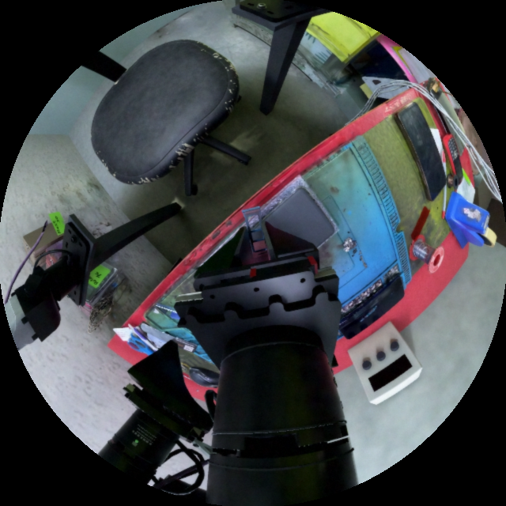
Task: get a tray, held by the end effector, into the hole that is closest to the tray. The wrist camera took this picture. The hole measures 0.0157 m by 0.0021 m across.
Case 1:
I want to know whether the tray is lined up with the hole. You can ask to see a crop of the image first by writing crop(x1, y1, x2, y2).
crop(210, 170, 310, 270)
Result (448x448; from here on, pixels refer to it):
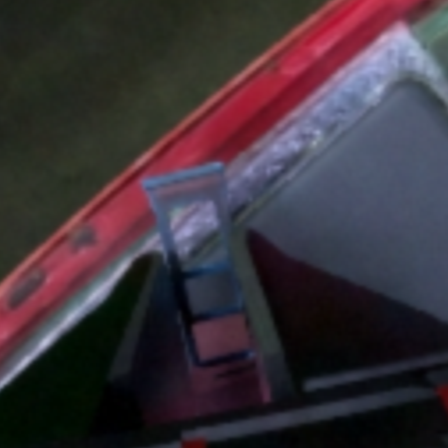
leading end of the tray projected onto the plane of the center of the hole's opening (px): (228, 365)

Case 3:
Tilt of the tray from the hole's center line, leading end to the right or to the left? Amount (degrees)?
6° left

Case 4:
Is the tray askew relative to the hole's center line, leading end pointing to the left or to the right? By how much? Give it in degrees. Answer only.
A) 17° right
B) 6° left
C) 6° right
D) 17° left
B
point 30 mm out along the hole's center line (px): (208, 234)
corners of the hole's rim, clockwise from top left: (218, 374), (289, 352), (290, 356), (218, 378)
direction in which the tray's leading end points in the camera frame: [0.23, 0.91, 0.35]
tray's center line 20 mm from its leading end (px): (206, 274)
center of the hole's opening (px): (253, 365)
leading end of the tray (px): (227, 362)

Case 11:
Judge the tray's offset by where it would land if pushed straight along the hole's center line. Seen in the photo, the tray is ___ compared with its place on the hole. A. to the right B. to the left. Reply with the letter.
B

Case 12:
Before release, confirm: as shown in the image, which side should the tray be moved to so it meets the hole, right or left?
Right

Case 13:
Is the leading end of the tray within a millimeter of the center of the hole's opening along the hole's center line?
yes

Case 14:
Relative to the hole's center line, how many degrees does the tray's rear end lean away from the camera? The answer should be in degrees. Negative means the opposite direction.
3

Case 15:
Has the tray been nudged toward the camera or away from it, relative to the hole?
Away from it

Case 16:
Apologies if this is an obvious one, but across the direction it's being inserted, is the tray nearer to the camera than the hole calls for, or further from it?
further
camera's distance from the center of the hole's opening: 16.5 cm
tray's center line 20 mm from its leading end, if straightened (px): (197, 278)
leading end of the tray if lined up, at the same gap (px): (252, 362)
